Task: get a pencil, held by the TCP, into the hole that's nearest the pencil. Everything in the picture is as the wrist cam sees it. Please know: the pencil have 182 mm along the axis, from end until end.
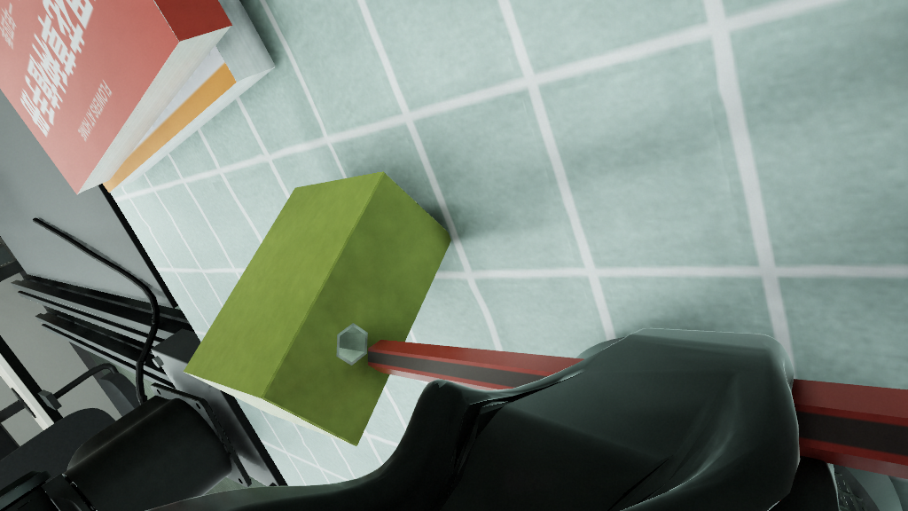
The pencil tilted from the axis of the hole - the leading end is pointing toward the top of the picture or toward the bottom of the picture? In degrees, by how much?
Down, 1 degree
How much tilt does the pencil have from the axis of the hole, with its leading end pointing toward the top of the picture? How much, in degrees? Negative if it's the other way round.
-1
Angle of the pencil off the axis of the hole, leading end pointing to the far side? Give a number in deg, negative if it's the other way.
12
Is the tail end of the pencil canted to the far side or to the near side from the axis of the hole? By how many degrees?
Near side, 12 degrees
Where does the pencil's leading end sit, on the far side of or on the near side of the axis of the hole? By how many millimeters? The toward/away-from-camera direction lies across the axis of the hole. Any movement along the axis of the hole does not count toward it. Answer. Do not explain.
Far side, 6.5 mm
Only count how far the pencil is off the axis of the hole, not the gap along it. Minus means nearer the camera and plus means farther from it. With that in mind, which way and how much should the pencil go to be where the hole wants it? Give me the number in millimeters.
-6.5 mm
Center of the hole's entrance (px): (352, 344)
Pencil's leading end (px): (380, 356)
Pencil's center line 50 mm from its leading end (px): (506, 374)
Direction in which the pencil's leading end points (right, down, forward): [-0.54, 0.08, 0.84]
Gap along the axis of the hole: 3.5 mm
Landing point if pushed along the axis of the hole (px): (372, 354)
